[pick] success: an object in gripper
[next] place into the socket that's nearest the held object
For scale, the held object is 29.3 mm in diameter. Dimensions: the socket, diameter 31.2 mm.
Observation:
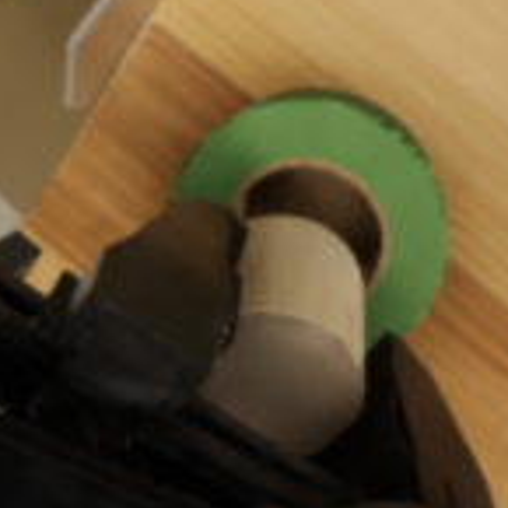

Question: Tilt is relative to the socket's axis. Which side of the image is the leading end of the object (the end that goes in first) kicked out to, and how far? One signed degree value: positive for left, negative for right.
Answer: 7°
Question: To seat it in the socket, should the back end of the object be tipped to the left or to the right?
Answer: left
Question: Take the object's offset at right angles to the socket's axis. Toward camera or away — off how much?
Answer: 4.0 mm away from the camera.
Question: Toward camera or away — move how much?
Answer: 4.0 mm toward the camera.
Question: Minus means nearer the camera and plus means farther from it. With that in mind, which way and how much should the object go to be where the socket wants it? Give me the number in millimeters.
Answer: -4.0 mm
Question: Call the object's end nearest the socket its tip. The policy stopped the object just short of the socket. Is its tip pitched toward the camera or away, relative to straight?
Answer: Its tip is pitched toward the camera.
